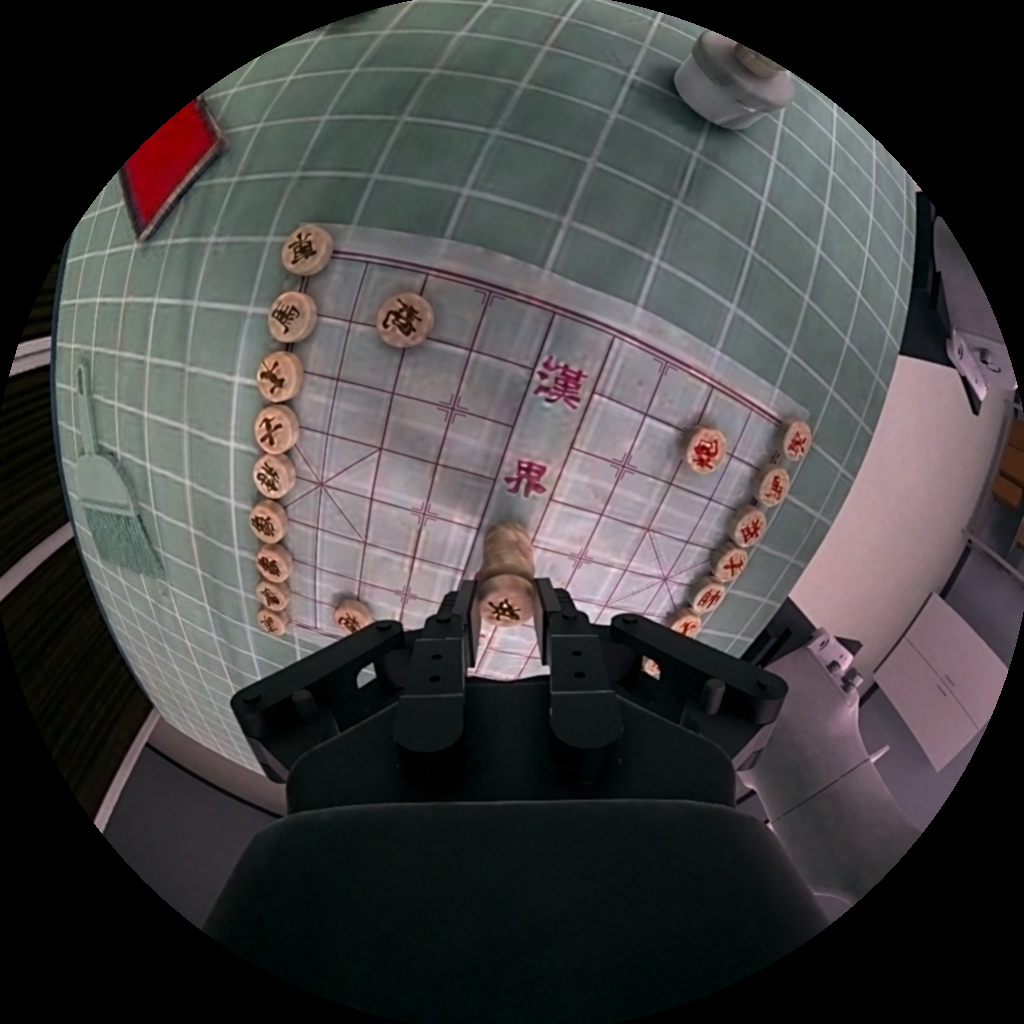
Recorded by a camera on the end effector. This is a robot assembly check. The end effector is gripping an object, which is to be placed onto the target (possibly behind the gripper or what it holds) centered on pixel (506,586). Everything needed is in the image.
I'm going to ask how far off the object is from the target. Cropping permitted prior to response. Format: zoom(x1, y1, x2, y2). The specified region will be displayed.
zoom(440, 540, 560, 660)
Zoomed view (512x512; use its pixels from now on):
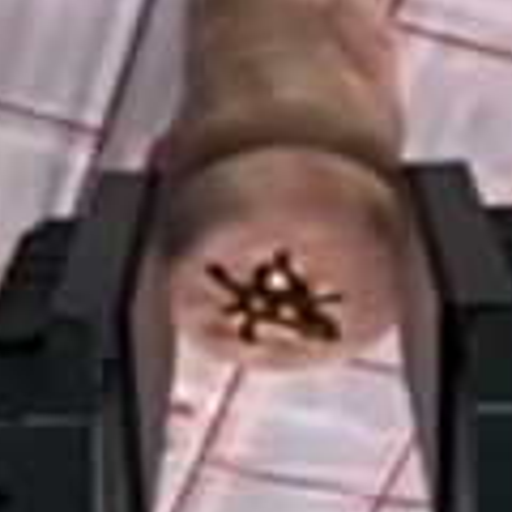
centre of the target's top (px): (283, 198)
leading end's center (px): (284, 228)
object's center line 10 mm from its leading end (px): (286, 300)
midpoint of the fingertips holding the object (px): (285, 281)
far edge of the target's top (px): (285, 288)
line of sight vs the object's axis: 46.7 degrees
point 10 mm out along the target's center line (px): (285, 259)
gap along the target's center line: 2.1 mm
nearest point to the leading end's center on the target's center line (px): (283, 211)
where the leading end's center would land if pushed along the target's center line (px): (284, 215)

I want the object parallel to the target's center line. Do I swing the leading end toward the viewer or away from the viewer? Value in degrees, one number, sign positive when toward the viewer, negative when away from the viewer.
-8.0

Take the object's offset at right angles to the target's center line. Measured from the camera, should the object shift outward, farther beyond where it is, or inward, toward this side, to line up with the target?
Inward

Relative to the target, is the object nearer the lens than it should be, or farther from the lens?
Farther
